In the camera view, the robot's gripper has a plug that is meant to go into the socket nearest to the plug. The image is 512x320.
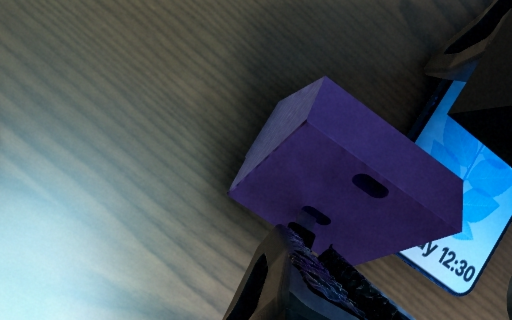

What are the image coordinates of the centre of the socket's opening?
(316, 215)
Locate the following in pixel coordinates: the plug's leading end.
(308, 214)
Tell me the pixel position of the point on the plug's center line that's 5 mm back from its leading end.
(303, 225)
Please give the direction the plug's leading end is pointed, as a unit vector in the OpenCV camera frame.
[0.40, -0.79, 0.46]
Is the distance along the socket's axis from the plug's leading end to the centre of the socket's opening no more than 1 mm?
Yes
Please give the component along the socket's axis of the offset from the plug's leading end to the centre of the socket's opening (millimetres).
0.6
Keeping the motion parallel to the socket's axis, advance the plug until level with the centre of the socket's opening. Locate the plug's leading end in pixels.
(308, 213)
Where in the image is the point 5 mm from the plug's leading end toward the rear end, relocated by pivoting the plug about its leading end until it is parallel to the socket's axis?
(304, 224)
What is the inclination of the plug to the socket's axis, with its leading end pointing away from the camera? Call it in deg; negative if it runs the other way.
-10
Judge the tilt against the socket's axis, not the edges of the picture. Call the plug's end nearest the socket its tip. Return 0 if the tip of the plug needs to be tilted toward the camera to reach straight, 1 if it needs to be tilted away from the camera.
1
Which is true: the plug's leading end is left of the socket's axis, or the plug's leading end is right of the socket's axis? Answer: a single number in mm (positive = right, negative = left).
-3.1
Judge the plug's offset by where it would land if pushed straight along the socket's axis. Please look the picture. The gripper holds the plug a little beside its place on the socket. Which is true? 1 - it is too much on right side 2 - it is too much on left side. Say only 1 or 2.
2
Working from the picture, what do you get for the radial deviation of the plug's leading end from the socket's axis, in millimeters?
3.1
